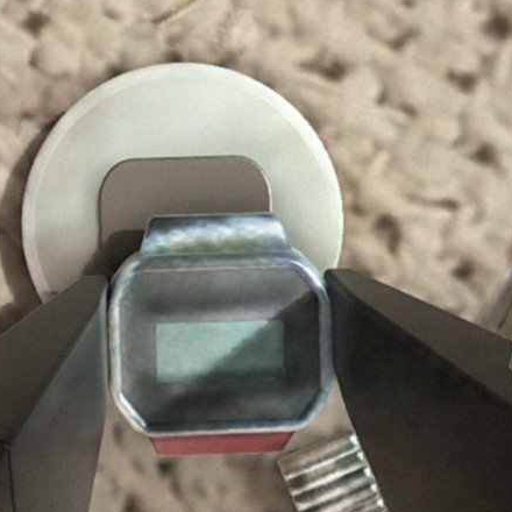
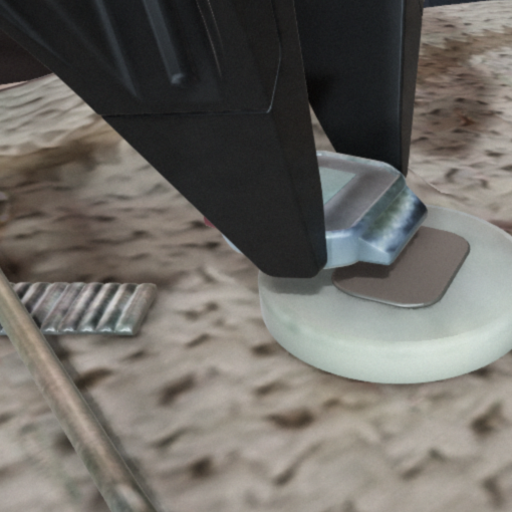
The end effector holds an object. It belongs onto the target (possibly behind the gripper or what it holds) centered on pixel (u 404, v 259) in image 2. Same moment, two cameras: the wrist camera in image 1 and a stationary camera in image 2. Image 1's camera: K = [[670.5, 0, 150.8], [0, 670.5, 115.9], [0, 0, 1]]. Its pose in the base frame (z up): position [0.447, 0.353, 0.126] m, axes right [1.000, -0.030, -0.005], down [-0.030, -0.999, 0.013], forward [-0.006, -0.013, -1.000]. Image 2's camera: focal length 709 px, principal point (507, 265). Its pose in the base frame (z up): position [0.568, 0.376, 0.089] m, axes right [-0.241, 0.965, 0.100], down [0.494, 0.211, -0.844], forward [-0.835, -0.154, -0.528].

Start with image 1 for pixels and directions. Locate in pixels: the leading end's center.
(215, 330)
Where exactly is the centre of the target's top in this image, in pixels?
(186, 222)
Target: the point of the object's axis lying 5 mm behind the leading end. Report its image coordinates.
(218, 341)
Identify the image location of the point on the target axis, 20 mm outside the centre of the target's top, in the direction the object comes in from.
(192, 246)
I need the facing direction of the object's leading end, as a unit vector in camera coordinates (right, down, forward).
[0.00, -0.02, 1.00]
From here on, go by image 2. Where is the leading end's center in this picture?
(319, 221)
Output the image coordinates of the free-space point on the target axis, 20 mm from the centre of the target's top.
(406, 169)
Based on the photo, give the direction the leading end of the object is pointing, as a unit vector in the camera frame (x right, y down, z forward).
[-0.09, 0.84, 0.53]
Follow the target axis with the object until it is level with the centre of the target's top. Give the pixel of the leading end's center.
(321, 251)
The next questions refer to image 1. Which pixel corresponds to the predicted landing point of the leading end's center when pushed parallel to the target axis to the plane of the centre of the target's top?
(211, 316)
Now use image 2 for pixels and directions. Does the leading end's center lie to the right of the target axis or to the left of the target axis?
left
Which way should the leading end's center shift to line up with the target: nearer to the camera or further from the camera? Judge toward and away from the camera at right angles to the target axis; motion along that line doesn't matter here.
nearer
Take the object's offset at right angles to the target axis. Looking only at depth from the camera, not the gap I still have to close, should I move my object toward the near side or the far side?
Toward the near side.
